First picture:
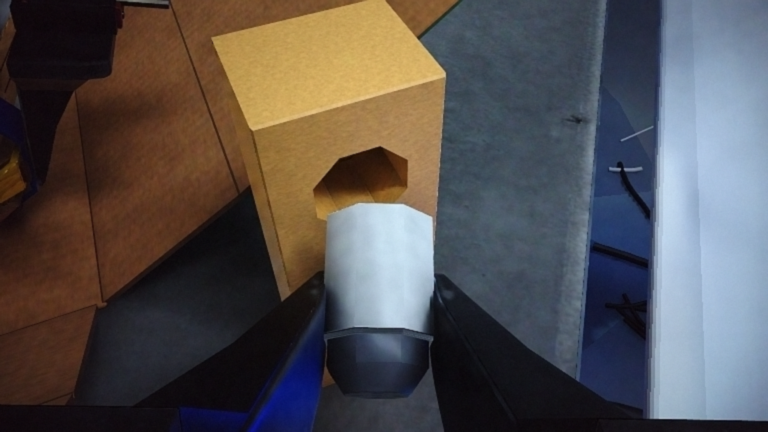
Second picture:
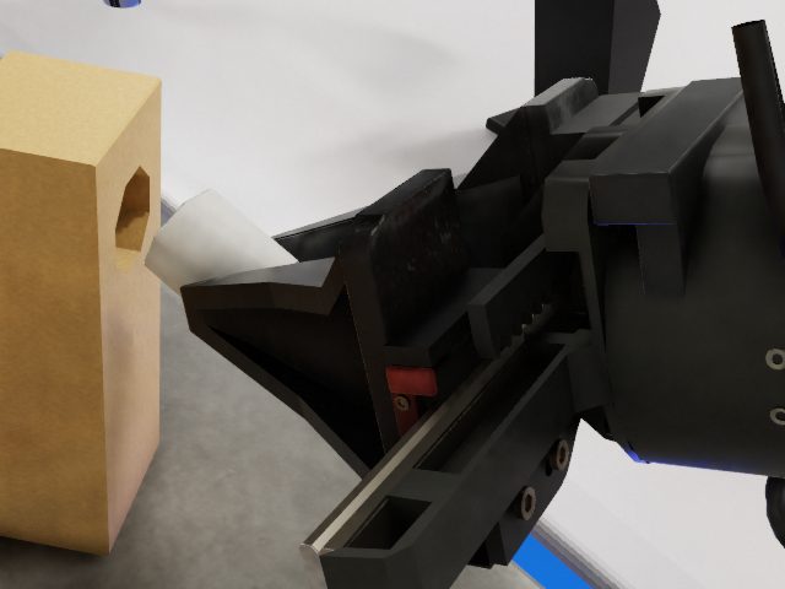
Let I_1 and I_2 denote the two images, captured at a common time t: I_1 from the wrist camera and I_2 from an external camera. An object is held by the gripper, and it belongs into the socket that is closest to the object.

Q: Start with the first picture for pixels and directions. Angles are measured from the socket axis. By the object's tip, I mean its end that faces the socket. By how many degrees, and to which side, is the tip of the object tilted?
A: 28° to the right

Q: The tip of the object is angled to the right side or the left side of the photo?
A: It is angled to the right side.

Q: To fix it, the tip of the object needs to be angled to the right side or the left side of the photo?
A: It needs to be angled to the left side.

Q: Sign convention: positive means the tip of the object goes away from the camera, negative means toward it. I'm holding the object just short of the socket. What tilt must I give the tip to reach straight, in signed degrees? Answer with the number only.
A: 12
